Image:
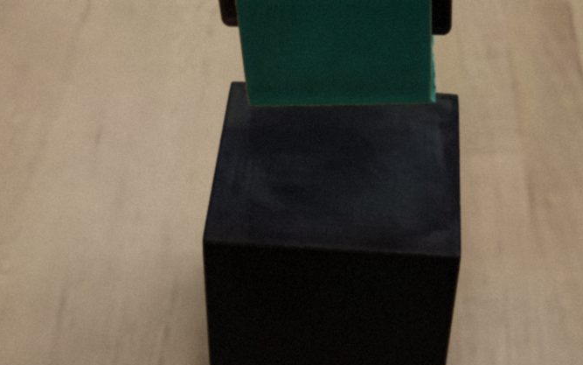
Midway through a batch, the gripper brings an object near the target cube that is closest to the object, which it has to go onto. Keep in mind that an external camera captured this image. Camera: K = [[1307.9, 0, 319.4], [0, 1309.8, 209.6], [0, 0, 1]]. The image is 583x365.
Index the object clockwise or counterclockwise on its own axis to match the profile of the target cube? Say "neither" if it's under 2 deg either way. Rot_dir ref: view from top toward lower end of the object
neither
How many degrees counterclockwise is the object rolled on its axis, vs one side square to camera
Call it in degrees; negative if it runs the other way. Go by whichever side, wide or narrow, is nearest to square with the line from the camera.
-3
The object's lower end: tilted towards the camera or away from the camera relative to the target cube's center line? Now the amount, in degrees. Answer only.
0 deg
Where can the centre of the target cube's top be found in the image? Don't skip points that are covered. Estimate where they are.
[338, 162]
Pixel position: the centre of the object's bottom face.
[345, 50]
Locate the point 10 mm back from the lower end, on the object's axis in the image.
[343, 17]
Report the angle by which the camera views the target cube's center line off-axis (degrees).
48
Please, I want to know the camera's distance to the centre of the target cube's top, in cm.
35.4 cm
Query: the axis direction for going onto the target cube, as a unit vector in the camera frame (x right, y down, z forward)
[-0.02, 0.72, 0.69]
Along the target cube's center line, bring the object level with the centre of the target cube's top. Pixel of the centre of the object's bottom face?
[340, 161]
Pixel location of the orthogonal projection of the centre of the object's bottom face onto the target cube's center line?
[343, 51]
